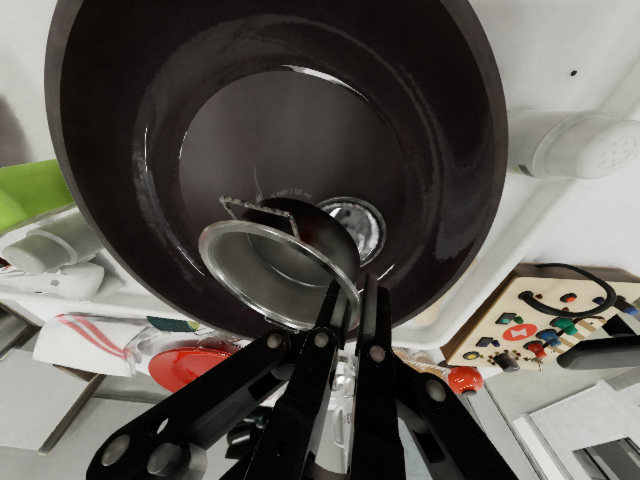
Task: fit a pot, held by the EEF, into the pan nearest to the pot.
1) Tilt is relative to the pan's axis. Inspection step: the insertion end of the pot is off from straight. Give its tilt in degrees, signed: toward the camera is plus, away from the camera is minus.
17°

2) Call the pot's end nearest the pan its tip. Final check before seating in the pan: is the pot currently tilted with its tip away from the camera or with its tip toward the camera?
It is tilted with its tip 17° toward the camera.

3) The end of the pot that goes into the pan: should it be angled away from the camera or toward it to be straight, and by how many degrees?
Away from the camera, 17°

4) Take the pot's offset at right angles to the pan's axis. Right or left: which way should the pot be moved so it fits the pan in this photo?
left

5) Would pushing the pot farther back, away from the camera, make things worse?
No

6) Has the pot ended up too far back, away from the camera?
No

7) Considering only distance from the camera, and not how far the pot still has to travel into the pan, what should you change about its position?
Move it farther from the camera

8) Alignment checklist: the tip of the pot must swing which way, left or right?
left

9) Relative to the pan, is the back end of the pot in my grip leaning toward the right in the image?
No
